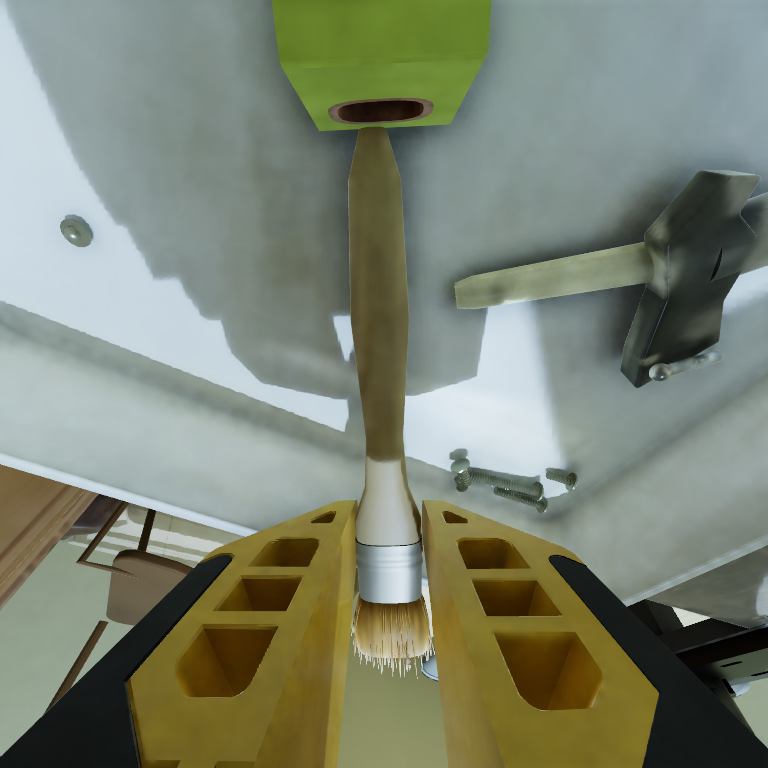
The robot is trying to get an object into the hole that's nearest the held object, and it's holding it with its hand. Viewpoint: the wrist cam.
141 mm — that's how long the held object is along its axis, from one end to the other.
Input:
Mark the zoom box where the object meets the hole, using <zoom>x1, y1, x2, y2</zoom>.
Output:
<zoom>210, 30, 560, 380</zoom>
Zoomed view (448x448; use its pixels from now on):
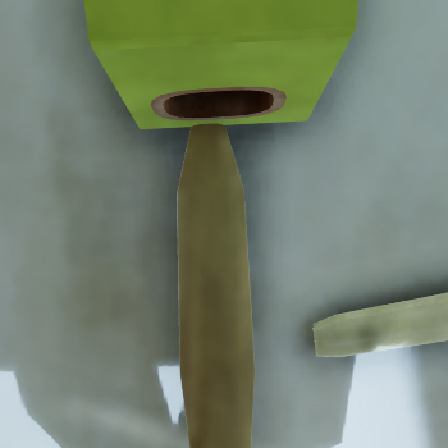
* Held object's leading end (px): [208, 129]
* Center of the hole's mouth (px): [218, 105]
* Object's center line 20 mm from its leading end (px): [214, 281]
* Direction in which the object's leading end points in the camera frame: [-0.04, -0.95, -0.32]
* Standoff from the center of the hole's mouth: 2.0 mm
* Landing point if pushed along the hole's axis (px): [207, 112]
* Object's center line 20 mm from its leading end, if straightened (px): [214, 281]
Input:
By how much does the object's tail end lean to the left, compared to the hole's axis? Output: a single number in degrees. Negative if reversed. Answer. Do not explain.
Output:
0
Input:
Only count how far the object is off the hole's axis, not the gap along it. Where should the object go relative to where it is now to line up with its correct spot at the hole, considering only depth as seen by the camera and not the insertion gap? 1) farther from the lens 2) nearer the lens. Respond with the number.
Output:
2
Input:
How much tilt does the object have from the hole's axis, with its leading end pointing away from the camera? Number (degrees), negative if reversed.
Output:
4
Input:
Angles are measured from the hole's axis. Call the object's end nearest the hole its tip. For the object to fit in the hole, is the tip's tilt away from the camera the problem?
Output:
Yes
